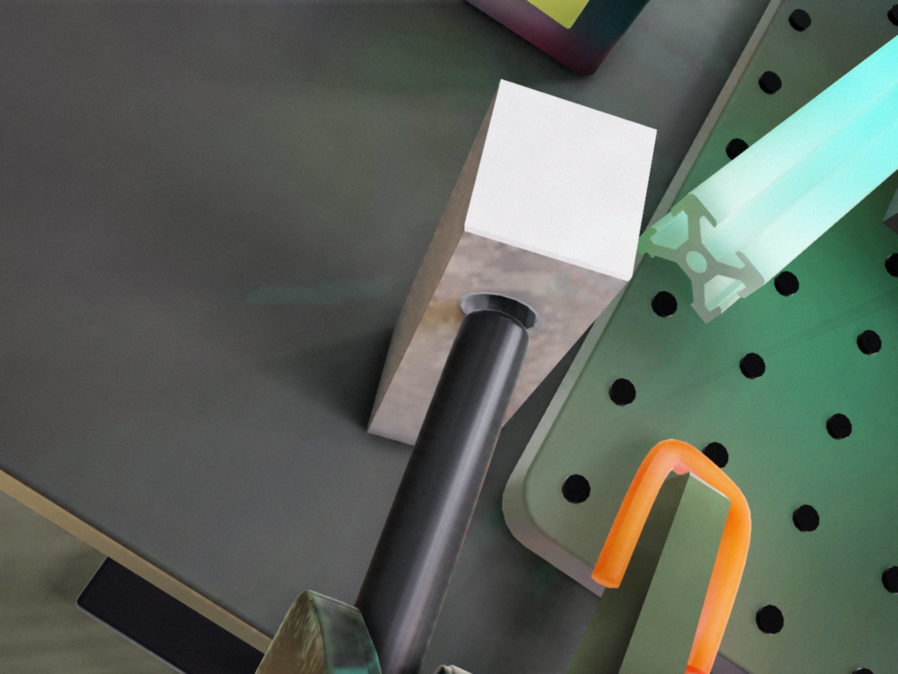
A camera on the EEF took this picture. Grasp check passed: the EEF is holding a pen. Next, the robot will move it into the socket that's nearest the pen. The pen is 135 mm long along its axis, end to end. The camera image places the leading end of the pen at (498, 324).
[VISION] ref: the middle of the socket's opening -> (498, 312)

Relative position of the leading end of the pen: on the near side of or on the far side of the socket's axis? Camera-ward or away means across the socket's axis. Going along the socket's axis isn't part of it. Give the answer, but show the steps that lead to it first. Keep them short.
Leading end at (498, 324), socket at (498, 312)
Gap along the axis ≈ 0.9 mm
Pushed straight in, it lands at (499, 319)
Its miss has a component of 6.3 px to the far side
Scale that way ≈ 2.87 px/mm
Offset = 6.3 / 2.87 = 2.2 mm
So: Far side
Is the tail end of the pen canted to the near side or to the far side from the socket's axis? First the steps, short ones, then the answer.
If it were straight, the pen would be seen about 64° from end-on
It's seen about 59° from end-on
Its tail end leans 64 - 59 = 5° to the near side, so its leading end points to the far side
So: Near side
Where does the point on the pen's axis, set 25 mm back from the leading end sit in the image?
(448, 466)
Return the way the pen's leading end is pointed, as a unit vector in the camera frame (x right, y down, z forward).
[0.31, -0.81, 0.50]
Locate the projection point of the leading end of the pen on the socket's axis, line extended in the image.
(497, 318)
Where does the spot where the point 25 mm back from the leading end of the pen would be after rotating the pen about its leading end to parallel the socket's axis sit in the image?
(464, 477)
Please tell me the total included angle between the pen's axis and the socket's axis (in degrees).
8°
